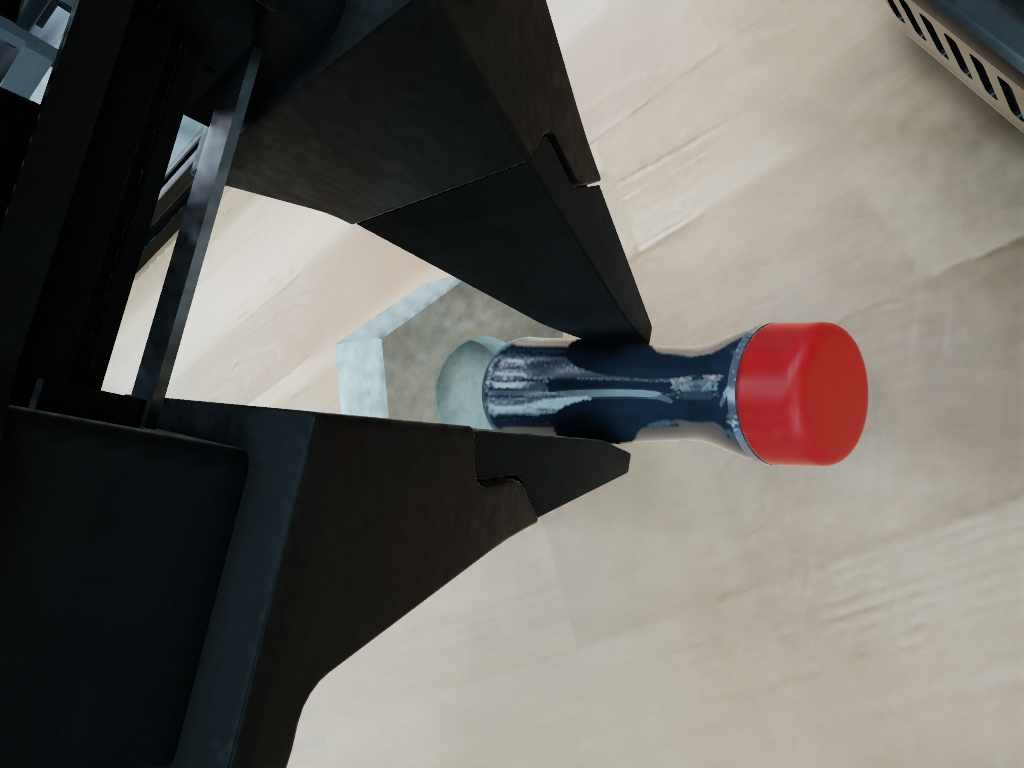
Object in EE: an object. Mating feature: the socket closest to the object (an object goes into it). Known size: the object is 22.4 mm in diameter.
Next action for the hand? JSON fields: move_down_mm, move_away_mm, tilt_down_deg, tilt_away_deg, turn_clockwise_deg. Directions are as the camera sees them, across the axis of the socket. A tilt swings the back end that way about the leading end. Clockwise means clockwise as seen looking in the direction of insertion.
{"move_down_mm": 0.3, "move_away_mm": 0.0, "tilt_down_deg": 1, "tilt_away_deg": -1, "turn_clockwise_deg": 0}
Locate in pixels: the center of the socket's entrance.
[485, 393]
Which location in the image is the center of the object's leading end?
[526, 393]
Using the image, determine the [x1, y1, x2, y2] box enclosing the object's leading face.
[479, 337, 568, 448]
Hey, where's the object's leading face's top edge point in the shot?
[527, 337]
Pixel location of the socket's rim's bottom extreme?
[484, 450]
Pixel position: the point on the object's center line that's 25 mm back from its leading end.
[614, 393]
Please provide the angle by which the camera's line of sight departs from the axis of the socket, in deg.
32
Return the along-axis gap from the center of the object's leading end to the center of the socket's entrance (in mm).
15.6
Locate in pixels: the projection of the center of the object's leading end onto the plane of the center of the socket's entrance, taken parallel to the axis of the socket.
[485, 392]
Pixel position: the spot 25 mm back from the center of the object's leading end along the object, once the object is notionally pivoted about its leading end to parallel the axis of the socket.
[612, 395]
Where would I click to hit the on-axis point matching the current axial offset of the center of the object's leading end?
[526, 394]
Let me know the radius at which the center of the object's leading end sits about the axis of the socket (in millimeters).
0.3
